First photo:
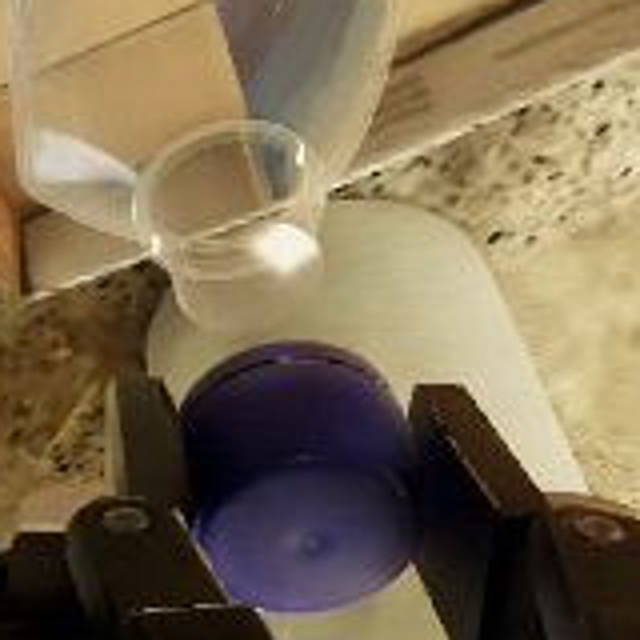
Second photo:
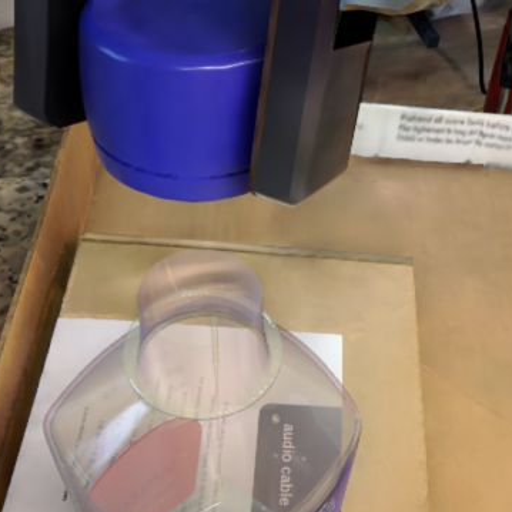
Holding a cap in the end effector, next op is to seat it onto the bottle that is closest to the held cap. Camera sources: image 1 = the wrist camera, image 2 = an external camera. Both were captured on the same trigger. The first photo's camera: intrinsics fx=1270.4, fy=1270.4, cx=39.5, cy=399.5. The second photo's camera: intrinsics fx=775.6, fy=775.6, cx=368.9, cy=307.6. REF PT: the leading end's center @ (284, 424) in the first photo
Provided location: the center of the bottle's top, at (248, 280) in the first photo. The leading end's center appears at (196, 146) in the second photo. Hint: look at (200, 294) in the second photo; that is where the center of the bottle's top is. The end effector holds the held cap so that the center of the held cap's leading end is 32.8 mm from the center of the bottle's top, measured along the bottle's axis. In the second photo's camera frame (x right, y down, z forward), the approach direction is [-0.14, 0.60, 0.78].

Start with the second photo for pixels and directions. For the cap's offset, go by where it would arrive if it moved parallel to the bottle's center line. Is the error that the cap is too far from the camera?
Yes

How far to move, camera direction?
3.4 mm toward the camera.

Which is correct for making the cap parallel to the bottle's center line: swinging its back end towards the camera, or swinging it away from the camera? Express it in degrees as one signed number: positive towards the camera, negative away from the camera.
7.8

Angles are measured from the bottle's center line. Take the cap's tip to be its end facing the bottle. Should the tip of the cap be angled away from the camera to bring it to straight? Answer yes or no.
yes

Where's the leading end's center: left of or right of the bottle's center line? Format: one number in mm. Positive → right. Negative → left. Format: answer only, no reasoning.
0.6

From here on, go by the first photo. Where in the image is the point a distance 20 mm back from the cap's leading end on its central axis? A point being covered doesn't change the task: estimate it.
(306, 532)

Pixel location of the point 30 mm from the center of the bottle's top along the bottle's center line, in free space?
(287, 424)

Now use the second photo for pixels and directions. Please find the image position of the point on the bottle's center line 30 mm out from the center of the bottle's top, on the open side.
(194, 175)

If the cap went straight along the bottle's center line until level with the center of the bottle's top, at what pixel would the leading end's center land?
(203, 279)

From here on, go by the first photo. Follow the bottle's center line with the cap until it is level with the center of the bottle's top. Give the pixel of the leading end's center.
(242, 264)

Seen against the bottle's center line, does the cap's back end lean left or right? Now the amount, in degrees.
Left, 2.1 deg

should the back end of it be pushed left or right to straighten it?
right

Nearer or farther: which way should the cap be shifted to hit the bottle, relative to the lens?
Farther

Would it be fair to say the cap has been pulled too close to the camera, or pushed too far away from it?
pulled
